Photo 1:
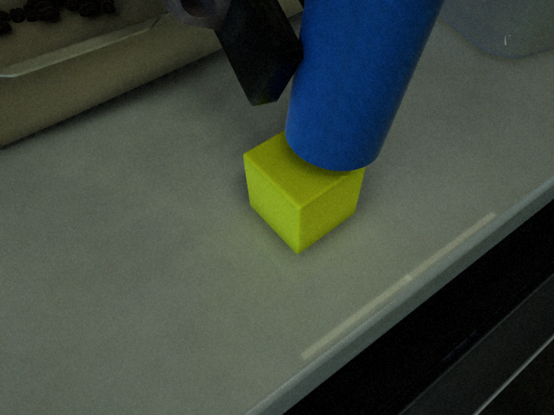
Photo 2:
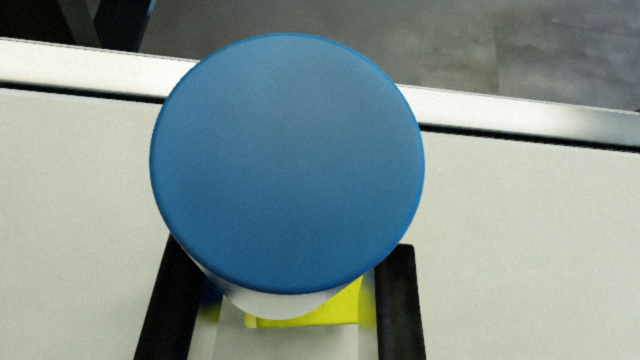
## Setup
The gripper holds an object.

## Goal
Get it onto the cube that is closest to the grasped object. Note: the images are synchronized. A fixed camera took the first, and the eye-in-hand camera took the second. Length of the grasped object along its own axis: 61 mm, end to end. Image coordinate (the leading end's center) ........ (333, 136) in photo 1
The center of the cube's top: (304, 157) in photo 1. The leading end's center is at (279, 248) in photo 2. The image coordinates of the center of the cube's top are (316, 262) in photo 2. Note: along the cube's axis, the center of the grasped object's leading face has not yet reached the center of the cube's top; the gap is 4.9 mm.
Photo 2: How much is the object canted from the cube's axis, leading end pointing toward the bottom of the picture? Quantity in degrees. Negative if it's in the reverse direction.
+1

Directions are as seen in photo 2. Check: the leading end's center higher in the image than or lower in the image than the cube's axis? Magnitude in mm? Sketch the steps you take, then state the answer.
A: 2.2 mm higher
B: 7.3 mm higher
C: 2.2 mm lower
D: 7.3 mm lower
Leading end at (279, 248), cube at (316, 262)
Gap along the axis ≈ 4.9 mm
Pushed straight on, it lands at (276, 251)
Its miss has a component of 9.8 px toward the top of the picture
Scale that way ≈ 4.41 px/mm
Offset = 9.8 / 4.41 = 2.2 mm
Answer: A

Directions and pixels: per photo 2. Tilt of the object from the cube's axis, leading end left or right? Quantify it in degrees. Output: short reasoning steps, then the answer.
Leading end at (279, 248)
50 mm back along its center line: (291, 183)
If it were straight, that would be at (339, 194)
The difference has a component of 47.2 px left
At about 7.66 px/mm, that's 47.2 / 7.66 = 6.2 mm
Its back end leans asin(6.2 / 50) = 7° that way, so its leading end points right
Answer: Right, 7°
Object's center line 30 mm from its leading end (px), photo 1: (358, 43)
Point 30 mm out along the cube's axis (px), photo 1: (307, 74)
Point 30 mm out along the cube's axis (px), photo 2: (354, 243)
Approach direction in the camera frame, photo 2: [-0.23, 0.26, 0.94]
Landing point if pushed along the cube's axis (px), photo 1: (331, 147)

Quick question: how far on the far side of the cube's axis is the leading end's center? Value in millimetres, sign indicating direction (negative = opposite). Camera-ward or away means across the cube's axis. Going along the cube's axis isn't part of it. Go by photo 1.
+4.9

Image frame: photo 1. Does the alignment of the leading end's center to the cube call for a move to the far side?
No

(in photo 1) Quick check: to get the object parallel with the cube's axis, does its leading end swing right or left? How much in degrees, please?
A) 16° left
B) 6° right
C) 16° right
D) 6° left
B

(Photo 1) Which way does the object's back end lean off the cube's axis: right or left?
Right
